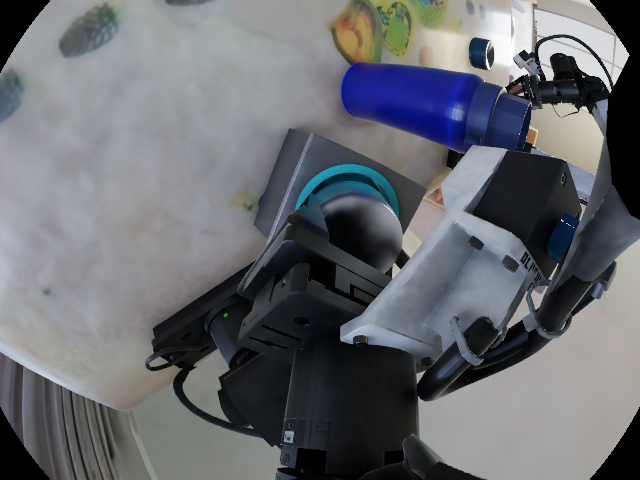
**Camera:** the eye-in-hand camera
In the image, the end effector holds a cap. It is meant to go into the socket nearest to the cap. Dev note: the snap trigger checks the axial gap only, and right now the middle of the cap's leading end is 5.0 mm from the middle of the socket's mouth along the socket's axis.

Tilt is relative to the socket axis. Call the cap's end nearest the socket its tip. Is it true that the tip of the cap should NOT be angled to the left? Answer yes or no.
no

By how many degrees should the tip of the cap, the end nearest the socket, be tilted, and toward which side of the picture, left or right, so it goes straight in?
2° to the left

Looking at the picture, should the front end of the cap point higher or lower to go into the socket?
lower

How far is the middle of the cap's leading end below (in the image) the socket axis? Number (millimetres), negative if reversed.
3.0

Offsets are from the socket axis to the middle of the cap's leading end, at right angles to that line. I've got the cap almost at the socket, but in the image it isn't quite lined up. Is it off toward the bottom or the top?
bottom

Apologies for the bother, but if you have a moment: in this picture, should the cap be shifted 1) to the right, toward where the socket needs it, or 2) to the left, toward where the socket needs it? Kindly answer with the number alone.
1

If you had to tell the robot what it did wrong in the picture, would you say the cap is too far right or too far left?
I'd say it's too far left.

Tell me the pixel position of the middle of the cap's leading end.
(346, 224)

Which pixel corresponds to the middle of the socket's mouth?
(348, 218)

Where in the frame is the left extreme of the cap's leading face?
(301, 224)

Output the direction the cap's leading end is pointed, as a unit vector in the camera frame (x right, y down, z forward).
[-0.07, -0.48, 0.87]

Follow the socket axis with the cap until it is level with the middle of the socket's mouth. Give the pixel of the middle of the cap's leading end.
(345, 222)
